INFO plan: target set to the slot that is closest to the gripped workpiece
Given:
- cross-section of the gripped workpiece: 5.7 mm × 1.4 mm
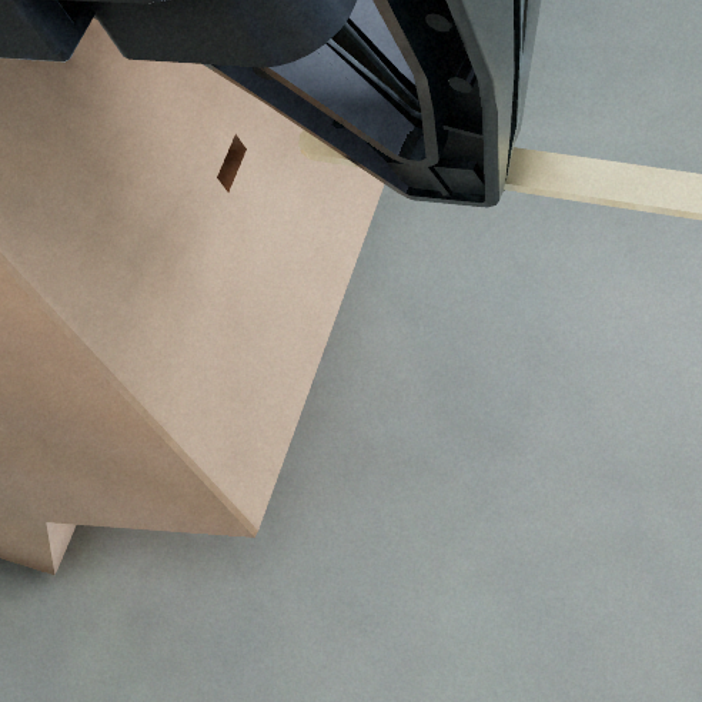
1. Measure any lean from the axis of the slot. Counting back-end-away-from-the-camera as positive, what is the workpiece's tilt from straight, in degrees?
4 degrees

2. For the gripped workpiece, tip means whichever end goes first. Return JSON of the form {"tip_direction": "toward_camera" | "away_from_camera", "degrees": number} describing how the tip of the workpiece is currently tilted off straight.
{"tip_direction": "toward_camera", "degrees": 4}

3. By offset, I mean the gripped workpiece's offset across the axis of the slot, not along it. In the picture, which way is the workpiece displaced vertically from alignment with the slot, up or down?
Up

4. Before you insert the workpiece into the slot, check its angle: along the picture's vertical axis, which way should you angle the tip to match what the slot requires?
Down

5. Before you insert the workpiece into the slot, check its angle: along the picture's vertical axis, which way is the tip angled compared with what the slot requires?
Up

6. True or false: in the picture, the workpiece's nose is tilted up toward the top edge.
True
